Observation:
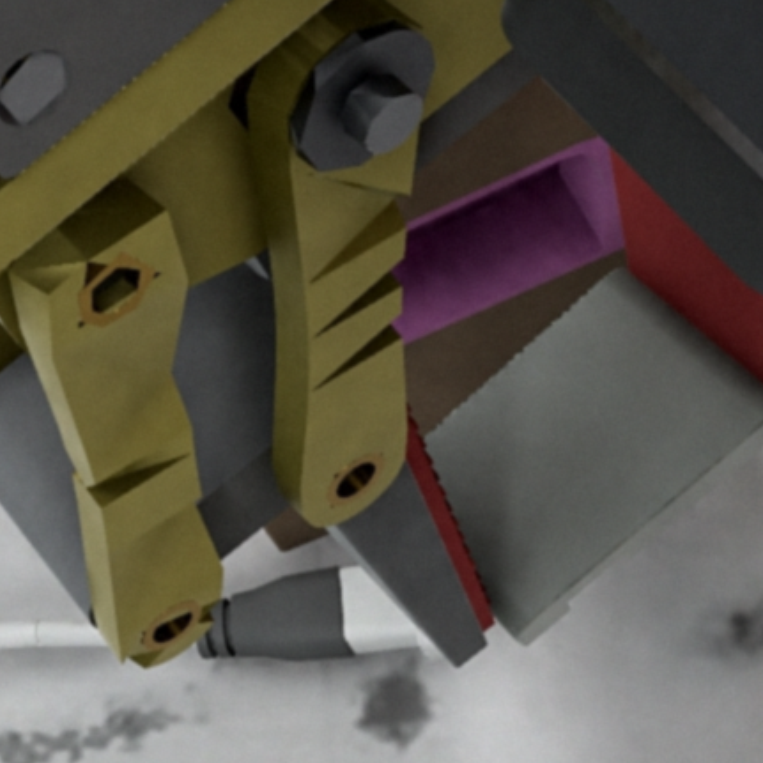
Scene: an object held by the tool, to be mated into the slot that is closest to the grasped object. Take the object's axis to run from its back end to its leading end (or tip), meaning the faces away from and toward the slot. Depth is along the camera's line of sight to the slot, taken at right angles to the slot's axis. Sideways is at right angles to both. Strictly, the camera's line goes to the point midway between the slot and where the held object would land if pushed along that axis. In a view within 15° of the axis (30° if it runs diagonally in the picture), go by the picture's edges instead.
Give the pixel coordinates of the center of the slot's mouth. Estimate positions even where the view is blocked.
(442, 269)
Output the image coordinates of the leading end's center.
(506, 394)
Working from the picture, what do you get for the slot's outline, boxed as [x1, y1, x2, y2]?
[271, 155, 606, 371]
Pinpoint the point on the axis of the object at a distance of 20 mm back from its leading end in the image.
(627, 508)
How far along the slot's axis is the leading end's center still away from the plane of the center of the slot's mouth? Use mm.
22.0 mm
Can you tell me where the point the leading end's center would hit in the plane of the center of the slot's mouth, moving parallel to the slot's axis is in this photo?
(442, 267)
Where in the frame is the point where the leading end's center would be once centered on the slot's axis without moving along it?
(506, 397)
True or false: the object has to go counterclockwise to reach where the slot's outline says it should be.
False.
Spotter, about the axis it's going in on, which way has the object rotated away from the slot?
Counterclockwise
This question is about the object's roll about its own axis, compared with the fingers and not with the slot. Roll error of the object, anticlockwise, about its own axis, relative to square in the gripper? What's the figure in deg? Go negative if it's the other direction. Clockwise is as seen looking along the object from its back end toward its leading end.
9
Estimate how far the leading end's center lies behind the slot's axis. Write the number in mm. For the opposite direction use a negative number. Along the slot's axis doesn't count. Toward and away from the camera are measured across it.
-0.5
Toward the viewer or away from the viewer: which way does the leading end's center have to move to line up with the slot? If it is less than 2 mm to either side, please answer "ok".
ok
